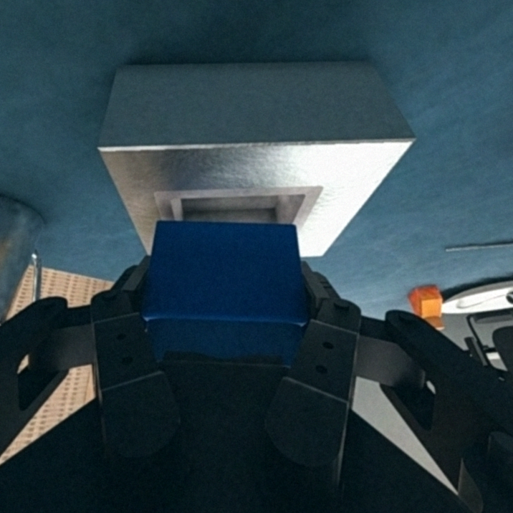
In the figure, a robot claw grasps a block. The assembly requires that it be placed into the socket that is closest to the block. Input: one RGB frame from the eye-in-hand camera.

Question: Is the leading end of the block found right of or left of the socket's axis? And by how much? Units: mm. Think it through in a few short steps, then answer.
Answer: Leading end at [225, 248], socket at [235, 226]
Gap along the axis ≈ 11.7 mm
Pushed straight in, it lands at [223, 228]
Its miss has a component of 11.4 px left
Scale that way ≈ 1.81 px/mm
Offset = 11.4 / 1.81 = 6.3 mm
So: Left, 6.3 mm
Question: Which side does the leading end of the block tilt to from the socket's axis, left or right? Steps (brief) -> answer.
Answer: Leading end at [225, 248]
30 mm back along its center line: [223, 309]
If it were straight, that would be at [229, 309]
The difference has a component of 5.4 px left
At about 2.12 px/mm, that's 5.4 / 2.12 = 2.5 mm
Its rear end leans asin(2.5 / 30) = 5° that way, so its leading end points right
So: Right
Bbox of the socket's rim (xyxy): [170, 194, 306, 251]
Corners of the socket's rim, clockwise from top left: [170, 199], [306, 194], [281, 246], [181, 251]
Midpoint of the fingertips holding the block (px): [224, 278]
